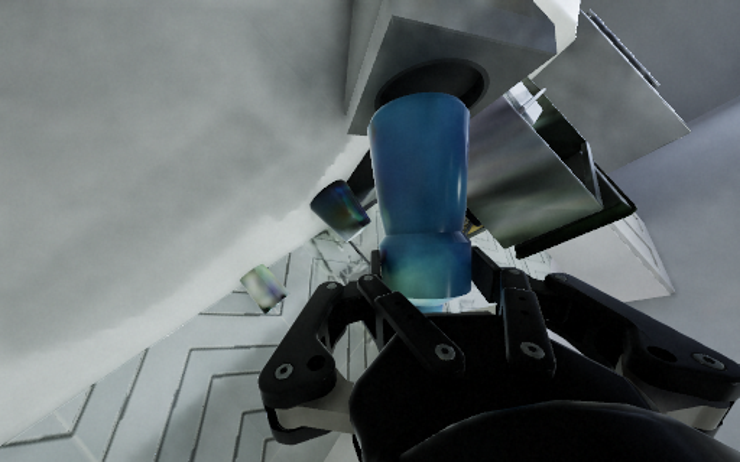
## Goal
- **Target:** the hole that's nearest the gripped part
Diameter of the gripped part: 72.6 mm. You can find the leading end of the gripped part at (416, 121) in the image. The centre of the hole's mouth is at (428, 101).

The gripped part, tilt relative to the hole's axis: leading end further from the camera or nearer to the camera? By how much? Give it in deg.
0 degrees
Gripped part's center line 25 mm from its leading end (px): (417, 154)
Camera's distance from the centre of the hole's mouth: 19.7 cm
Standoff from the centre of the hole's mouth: 13.8 mm
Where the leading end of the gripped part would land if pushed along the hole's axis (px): (414, 102)
